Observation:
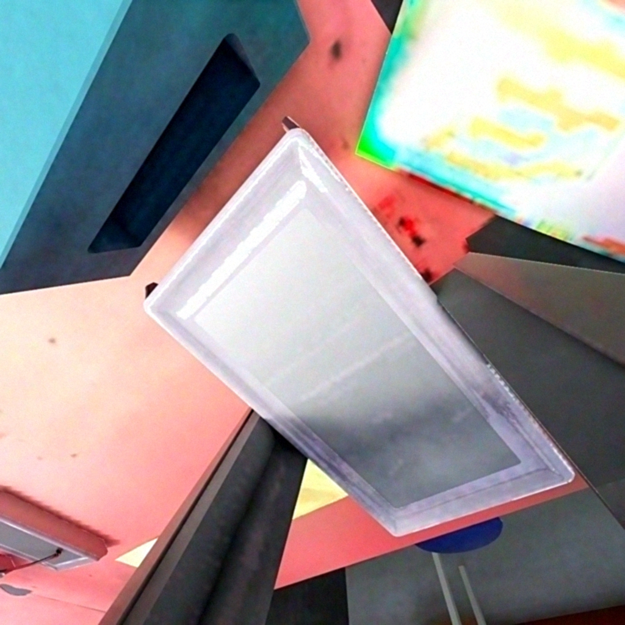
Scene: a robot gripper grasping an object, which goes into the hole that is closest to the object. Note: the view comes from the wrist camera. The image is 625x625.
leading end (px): (205, 215)
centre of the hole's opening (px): (170, 170)
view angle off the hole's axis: 56°
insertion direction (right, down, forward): [-0.63, -0.77, -0.04]
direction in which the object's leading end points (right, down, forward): [-0.67, -0.72, -0.20]
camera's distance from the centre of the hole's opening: 8.0 cm
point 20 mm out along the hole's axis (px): (224, 235)
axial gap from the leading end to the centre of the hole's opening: 14 mm
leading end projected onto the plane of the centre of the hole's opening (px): (169, 170)
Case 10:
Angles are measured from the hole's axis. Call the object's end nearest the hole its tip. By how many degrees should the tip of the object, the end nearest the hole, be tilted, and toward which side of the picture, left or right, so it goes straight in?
4° to the right
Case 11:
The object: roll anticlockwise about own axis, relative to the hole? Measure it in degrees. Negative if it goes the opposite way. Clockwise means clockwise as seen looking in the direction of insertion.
1
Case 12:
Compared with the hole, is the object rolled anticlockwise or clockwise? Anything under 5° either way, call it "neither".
neither
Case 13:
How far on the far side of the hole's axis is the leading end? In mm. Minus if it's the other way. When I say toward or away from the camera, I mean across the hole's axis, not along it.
0
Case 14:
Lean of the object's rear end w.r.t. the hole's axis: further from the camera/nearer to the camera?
further
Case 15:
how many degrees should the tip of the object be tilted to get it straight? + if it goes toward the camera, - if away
-9°
